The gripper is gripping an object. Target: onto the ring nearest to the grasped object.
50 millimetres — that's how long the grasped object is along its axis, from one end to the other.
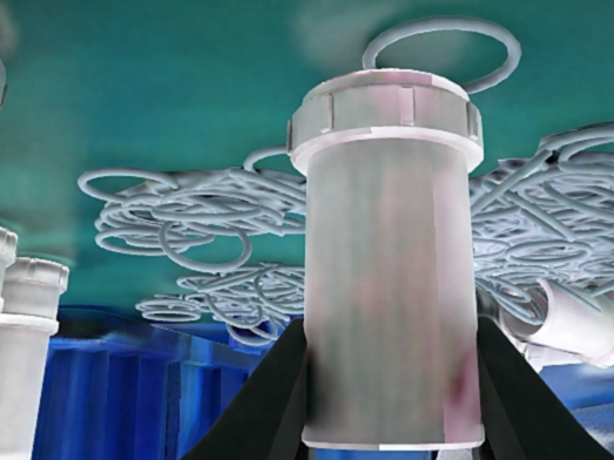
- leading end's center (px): (385, 102)
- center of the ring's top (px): (440, 65)
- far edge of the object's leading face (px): (389, 131)
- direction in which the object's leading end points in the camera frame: [0.00, -0.94, 0.35]
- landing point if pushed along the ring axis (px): (384, 84)
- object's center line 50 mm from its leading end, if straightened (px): (393, 442)
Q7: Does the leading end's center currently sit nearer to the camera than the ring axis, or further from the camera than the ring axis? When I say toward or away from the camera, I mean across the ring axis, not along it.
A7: further
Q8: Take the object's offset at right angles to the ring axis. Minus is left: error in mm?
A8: -8.9 mm
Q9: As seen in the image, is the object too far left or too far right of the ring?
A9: Too far left
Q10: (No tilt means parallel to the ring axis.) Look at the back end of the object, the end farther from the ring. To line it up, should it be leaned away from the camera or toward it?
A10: Toward it
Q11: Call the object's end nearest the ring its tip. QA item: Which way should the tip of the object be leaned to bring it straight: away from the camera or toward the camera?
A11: The tip should be leaned 2° away from the camera.
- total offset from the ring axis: 10.5 mm
